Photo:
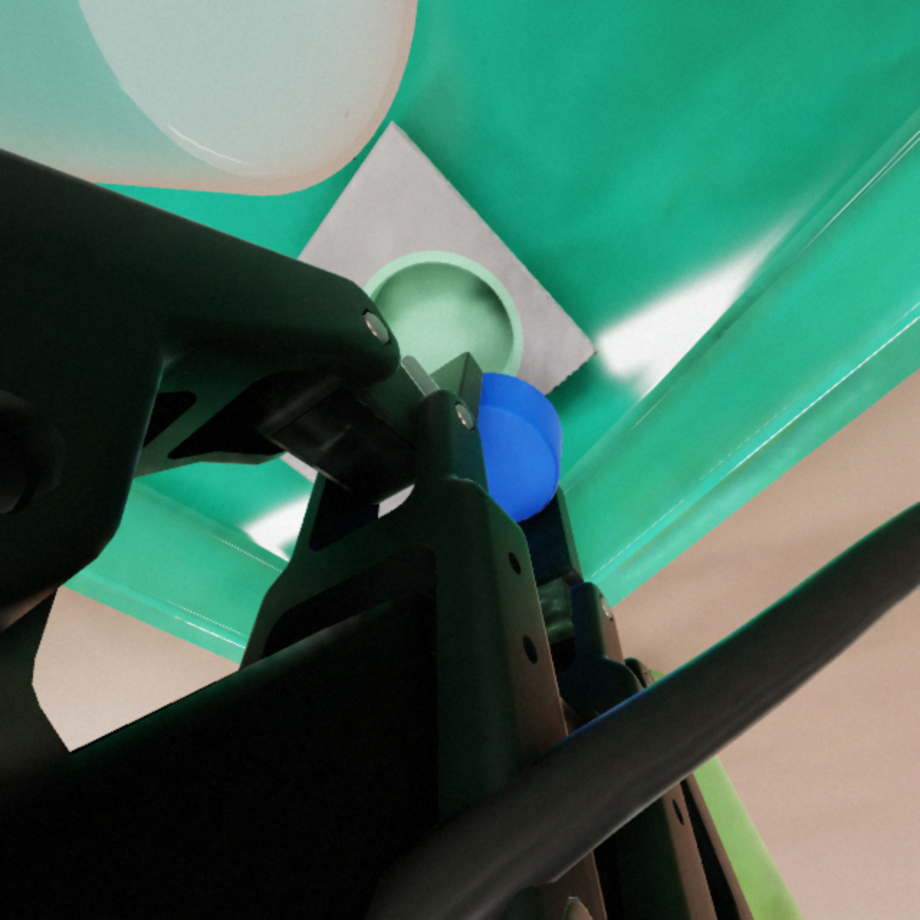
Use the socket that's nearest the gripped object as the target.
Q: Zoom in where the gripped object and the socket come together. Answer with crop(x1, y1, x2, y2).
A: crop(210, 120, 730, 640)
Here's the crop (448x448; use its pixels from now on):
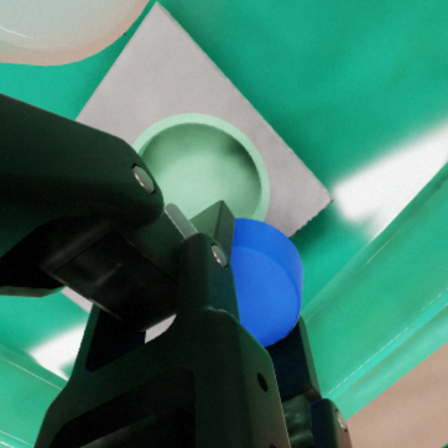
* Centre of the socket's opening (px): (194, 195)
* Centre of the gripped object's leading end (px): (243, 272)
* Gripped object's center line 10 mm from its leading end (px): (238, 290)
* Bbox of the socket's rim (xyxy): [128, 122, 261, 257]
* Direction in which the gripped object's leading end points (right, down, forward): [0.22, -0.56, 0.80]
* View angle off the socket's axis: 17°
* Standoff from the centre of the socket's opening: 5 mm
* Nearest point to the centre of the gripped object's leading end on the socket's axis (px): (192, 200)
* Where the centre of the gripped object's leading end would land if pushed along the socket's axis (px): (243, 266)
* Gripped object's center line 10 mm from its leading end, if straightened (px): (243, 287)
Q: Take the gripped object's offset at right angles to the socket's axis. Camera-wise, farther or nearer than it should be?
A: Farther
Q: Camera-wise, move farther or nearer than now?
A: Nearer
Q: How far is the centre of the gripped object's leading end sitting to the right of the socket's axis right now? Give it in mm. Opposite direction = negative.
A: +20
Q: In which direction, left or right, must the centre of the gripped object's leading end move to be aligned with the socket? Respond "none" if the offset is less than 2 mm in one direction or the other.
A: Left
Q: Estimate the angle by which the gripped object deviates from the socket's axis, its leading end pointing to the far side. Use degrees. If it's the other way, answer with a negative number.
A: -7
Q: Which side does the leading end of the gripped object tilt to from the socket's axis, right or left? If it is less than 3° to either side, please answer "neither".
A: Right
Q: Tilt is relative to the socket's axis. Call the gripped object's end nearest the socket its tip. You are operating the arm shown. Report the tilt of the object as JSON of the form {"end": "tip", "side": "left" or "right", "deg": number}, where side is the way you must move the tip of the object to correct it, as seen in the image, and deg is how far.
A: {"end": "tip", "side": "left", "deg": 7}
